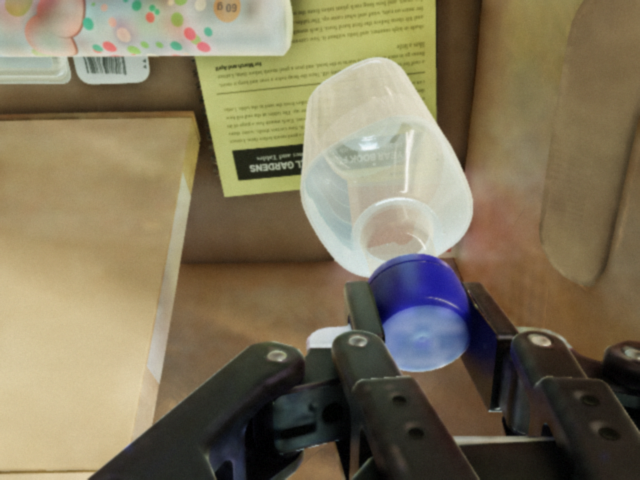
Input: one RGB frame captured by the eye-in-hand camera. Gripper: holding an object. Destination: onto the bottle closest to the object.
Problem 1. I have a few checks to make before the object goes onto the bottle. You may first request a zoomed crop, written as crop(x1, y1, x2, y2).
crop(320, 220, 490, 390)
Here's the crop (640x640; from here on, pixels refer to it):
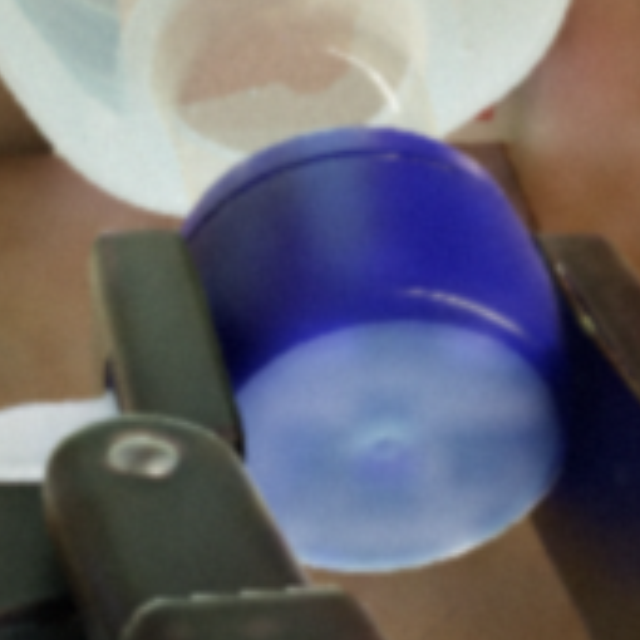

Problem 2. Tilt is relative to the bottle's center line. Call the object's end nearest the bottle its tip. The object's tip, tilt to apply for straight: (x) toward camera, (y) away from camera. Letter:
y

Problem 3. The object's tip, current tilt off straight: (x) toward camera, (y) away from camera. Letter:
x
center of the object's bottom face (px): (342, 259)
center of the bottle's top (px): (315, 176)
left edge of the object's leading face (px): (172, 297)
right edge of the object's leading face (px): (517, 220)
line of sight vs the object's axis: 41.2°
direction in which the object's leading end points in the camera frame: [-0.01, -0.58, 0.82]
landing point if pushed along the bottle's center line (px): (320, 174)
